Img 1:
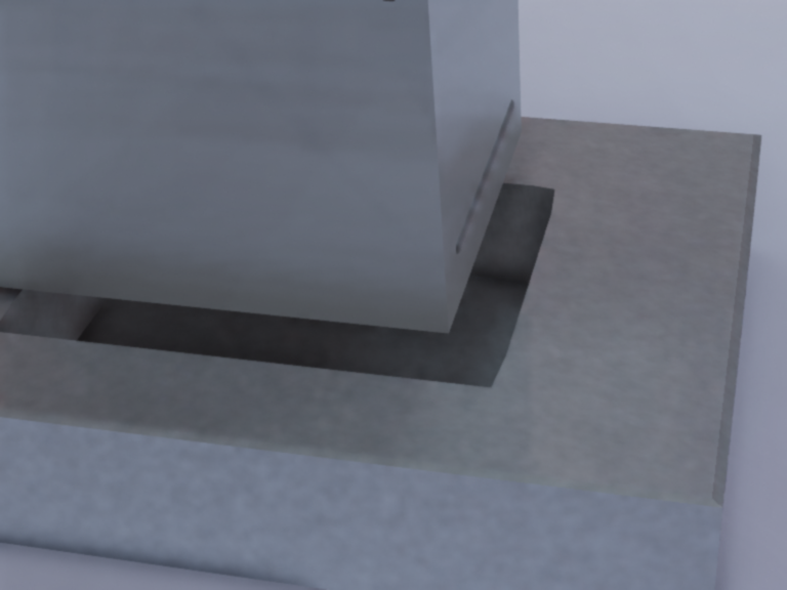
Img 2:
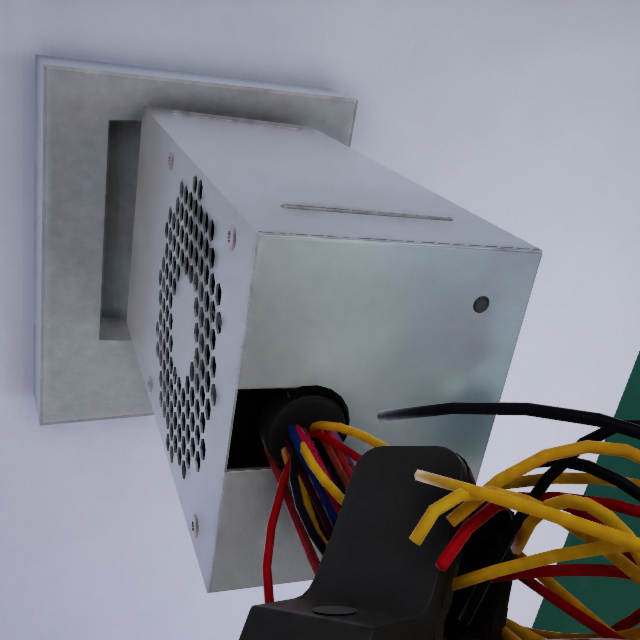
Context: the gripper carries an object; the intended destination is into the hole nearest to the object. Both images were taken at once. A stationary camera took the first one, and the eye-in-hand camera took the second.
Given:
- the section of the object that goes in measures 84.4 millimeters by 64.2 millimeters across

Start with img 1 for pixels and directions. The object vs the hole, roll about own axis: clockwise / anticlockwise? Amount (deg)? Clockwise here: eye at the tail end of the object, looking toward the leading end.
Clockwise, 1.0°

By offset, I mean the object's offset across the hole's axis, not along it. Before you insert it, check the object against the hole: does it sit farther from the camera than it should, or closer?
Farther

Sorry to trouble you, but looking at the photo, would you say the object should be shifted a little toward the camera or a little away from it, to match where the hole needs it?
toward

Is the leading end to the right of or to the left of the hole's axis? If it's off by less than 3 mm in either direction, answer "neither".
Left

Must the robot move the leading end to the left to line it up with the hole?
No

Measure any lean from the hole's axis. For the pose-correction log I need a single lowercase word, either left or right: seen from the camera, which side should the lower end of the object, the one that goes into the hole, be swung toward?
left

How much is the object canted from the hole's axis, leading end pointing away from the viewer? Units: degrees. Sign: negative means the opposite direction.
4.2

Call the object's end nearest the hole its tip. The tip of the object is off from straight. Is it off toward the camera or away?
away
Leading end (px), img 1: (267, 205)
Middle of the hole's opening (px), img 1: (291, 254)
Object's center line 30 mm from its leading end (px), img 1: (247, 61)
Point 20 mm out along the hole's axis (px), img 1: (284, 156)
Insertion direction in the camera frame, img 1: [0.03, 0.84, 0.54]
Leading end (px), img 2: (217, 225)
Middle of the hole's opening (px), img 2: (190, 237)
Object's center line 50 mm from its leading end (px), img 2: (251, 268)
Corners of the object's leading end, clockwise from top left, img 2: (142, 105), (310, 126), (279, 323), (126, 321)
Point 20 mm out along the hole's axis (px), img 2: (205, 255)
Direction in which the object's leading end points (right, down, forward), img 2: [-0.34, -0.40, 0.85]
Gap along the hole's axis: 4.7 mm
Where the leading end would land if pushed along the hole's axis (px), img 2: (213, 221)
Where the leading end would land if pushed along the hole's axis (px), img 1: (269, 227)

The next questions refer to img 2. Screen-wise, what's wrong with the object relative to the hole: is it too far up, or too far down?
It's too far up on the screen.

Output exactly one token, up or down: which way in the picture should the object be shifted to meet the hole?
down
